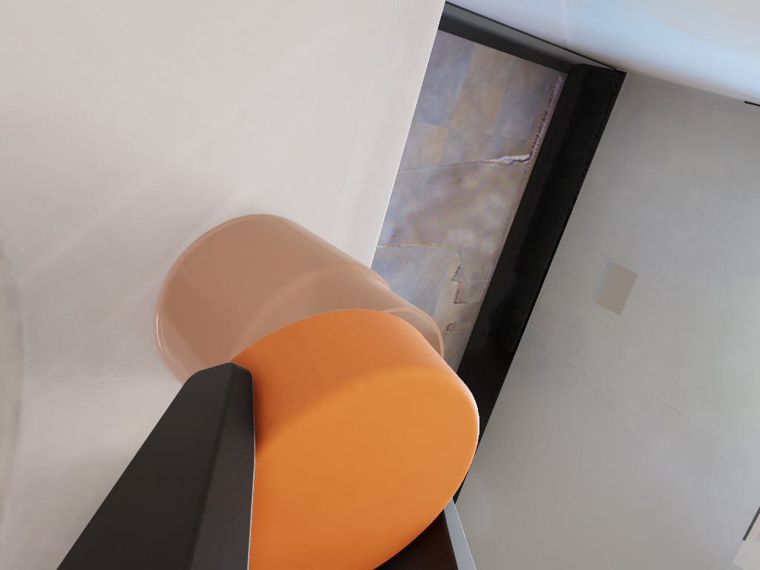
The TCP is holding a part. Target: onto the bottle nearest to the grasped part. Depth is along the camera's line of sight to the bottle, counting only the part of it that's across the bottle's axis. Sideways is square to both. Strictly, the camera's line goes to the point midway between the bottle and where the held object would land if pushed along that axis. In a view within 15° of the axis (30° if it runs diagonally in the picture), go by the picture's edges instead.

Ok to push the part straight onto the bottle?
Not yet. Tilt the part's tail end 11 degrees up in the image and 4 degrees away from the camera, pivoting on its leading end. Shift the part 11.2 mm up in the image and 19.4 mm away from the camera. Then slide it straight on.
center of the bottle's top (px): (367, 404)
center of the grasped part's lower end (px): (312, 428)
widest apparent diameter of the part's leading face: 297 px
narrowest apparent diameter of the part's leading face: 183 px
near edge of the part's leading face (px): (228, 360)
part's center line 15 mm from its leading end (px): (348, 484)
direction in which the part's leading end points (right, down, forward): [-0.49, -0.52, 0.70]
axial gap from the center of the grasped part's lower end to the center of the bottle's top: 6.7 mm
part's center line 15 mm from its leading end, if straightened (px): (362, 474)
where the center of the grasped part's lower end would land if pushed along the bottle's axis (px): (292, 410)
